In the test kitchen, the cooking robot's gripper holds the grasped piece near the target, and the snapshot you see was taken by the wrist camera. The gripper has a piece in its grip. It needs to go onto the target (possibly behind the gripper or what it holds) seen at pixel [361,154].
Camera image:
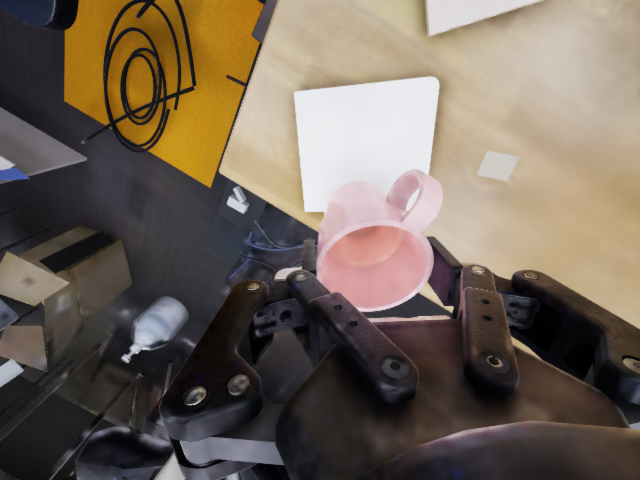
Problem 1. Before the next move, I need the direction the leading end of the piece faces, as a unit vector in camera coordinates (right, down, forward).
[-0.03, -0.56, 0.83]

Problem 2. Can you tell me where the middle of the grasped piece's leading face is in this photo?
(357, 211)

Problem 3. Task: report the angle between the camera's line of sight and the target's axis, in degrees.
14 deg

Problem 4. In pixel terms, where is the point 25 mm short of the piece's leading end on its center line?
(362, 230)

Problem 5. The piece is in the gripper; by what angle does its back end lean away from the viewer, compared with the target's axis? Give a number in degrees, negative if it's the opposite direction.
1

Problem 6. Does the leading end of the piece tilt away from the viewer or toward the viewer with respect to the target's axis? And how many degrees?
Toward, 1 deg

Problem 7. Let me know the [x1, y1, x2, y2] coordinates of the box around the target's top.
[290, 75, 440, 213]

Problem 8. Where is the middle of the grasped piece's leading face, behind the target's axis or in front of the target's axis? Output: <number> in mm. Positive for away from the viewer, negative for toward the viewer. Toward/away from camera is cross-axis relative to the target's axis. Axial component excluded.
32

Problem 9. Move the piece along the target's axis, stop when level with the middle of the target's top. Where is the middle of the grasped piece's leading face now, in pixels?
(360, 197)

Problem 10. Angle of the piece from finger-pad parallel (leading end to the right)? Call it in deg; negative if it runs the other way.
0

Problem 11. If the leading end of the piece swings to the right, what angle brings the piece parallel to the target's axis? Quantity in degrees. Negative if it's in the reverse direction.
15

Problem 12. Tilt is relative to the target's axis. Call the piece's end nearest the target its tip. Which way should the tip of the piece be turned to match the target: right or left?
Right

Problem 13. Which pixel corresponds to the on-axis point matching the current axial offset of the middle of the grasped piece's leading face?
(358, 163)

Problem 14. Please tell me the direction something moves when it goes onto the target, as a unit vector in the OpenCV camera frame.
[0.22, -0.48, 0.85]
